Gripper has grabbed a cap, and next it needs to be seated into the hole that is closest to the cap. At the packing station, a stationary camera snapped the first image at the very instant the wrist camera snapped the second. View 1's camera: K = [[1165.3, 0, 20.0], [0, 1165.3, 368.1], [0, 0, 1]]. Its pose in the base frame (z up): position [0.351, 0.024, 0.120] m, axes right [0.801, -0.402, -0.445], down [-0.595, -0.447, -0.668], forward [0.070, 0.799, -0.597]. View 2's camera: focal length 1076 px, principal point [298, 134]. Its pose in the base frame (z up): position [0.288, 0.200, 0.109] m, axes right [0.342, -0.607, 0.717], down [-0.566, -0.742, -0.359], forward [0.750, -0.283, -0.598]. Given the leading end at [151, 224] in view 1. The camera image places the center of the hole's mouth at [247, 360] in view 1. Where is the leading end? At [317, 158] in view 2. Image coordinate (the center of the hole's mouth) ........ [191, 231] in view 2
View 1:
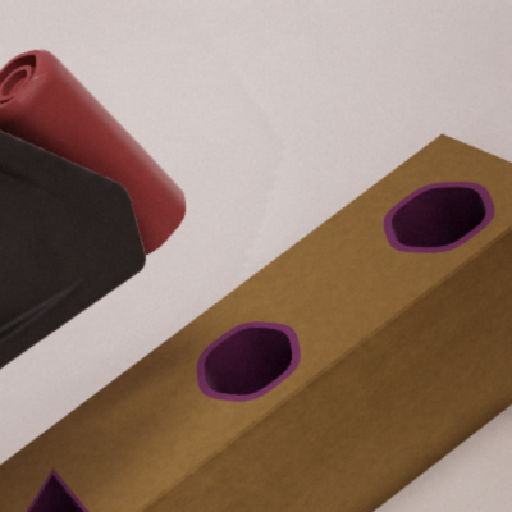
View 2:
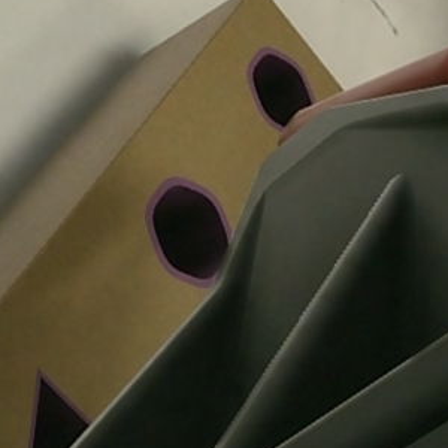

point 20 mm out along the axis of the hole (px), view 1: [201, 267]
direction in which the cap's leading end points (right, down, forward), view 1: [0.64, 0.53, 0.56]
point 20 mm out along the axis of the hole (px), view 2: [289, 186]
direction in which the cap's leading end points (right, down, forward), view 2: [-0.58, 0.25, 0.77]
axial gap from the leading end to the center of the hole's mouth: 29.2 mm
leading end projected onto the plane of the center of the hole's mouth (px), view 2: [169, 228]
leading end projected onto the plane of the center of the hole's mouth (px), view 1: [221, 362]

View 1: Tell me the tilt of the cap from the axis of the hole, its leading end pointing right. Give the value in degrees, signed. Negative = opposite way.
14

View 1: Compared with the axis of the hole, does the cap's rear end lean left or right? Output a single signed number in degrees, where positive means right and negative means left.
-14

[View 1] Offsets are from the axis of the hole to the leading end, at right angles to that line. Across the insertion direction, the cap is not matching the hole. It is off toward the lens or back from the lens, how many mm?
Back from the lens, 2.2 mm.

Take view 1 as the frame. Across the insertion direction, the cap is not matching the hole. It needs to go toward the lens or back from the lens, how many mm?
Toward the lens, 2.2 mm.

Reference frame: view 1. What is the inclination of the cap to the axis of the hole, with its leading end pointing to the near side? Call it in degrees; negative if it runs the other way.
-1

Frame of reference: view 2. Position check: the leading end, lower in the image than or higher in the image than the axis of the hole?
higher
